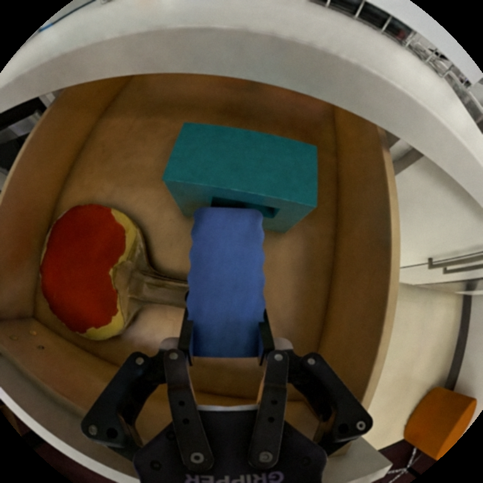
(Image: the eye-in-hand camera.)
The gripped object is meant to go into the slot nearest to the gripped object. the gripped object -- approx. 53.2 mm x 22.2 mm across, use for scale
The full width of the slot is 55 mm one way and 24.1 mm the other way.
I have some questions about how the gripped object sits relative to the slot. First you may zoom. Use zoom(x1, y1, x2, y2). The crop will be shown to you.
zoom(50, 100, 320, 370)
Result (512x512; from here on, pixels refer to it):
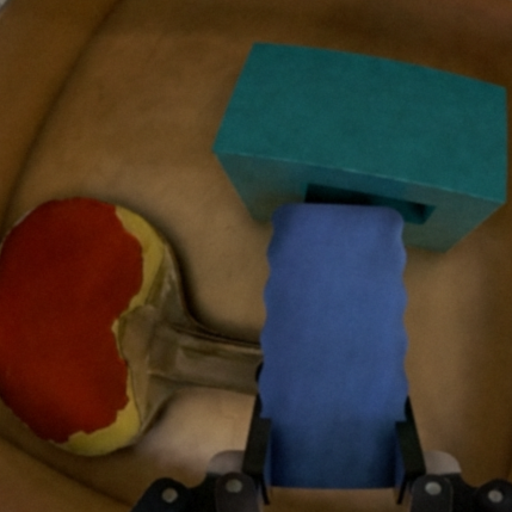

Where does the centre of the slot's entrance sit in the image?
(365, 204)

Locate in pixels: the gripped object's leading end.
(336, 214)

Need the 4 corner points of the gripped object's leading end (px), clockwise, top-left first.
(280, 200), (394, 205), (386, 227), (285, 224)

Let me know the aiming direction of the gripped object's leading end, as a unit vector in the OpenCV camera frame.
[0.01, -0.95, 0.31]

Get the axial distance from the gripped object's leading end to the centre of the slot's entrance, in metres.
0.0064 m

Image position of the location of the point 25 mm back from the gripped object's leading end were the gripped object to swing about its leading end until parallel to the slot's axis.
(325, 272)

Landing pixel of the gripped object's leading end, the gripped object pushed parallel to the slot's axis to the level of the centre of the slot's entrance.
(339, 201)

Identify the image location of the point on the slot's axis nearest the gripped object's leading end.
(363, 218)

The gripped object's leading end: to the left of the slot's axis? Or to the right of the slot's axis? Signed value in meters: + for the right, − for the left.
-0.0113

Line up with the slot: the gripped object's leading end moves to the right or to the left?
right

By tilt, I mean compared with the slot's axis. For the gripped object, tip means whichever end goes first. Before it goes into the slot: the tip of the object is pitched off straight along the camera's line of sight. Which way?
Away from the lens

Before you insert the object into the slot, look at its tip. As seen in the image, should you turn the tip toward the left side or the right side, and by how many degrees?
The right side, 8 degrees
